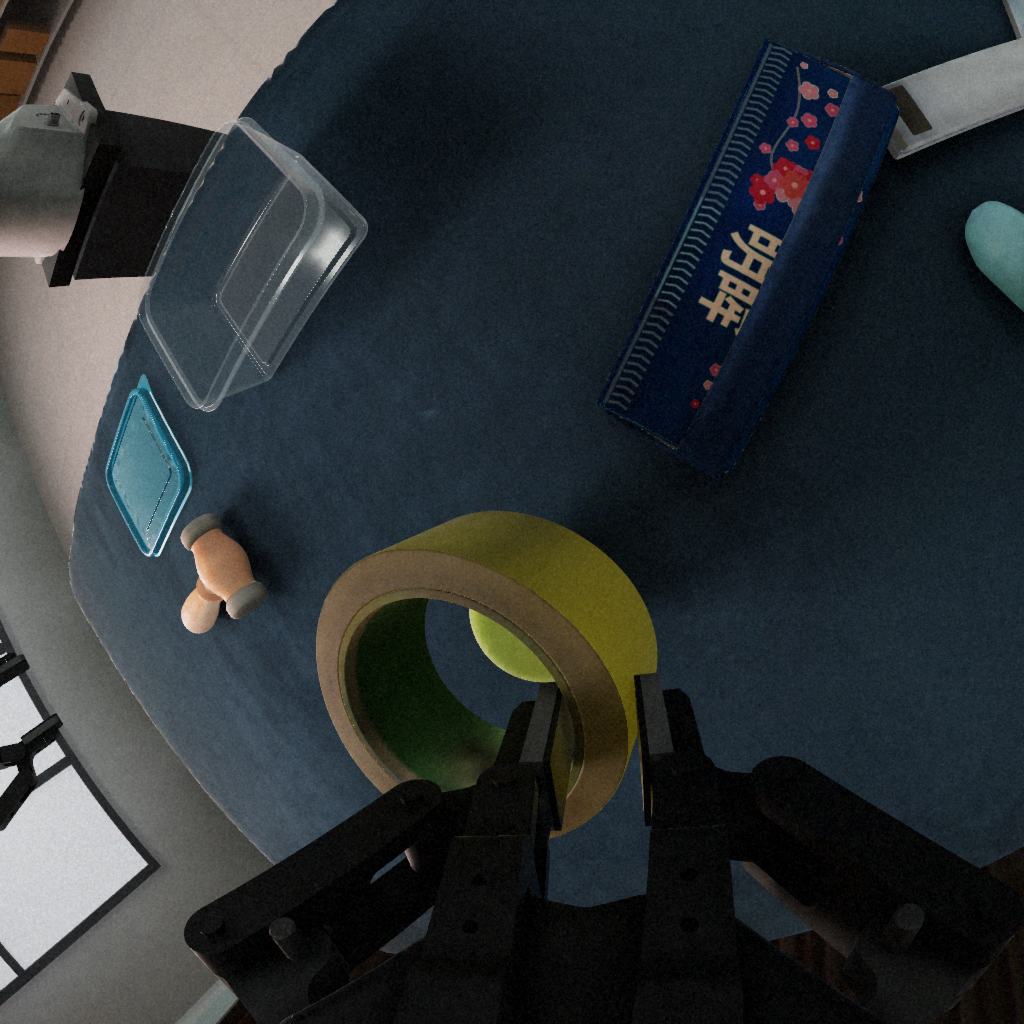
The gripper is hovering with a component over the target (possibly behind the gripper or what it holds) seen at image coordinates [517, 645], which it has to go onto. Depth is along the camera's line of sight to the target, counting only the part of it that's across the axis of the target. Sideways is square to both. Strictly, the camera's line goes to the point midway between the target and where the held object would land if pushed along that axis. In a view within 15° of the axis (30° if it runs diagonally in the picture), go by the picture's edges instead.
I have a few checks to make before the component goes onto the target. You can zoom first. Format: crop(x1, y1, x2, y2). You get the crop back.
crop(360, 440, 790, 870)
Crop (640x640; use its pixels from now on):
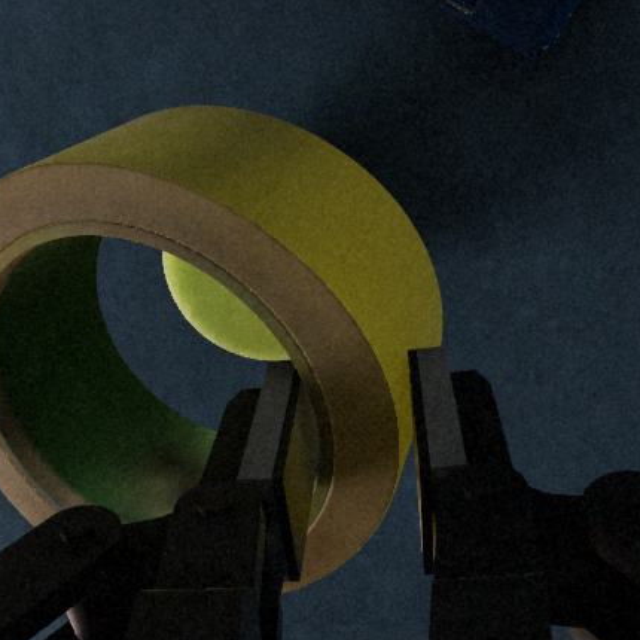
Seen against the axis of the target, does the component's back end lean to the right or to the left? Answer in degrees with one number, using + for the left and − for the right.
4
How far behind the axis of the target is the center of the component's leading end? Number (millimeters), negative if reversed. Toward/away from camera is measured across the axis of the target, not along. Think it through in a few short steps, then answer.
Leading end at (228, 312), target at (234, 305)
Gap along the axis ≈ 7.6 mm
Pushed straight on, it lands at (240, 296)
Its miss has a component of 10.3 px toward the viewer
Scale that way ≈ 3.05 px/mm
Offset = 10.3 / 3.05 = 3.4 mm
Answer: -3.4
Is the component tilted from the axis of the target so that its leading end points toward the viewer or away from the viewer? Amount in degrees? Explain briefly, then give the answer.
If it were straight, the component would be seen about 40° from end-on
It's seen about 35° from end-on
Its back end leans 40 - 35 = 5° toward the viewer, so its leading end points away from the viewer
Answer: Away, 5°
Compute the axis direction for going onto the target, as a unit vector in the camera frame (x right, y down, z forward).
[0.37, -0.30, 0.88]
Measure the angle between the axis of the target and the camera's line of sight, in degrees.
39°
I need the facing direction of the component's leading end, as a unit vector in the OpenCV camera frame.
[0.39, -0.20, 0.90]
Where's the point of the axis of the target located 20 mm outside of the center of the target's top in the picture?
(203, 348)
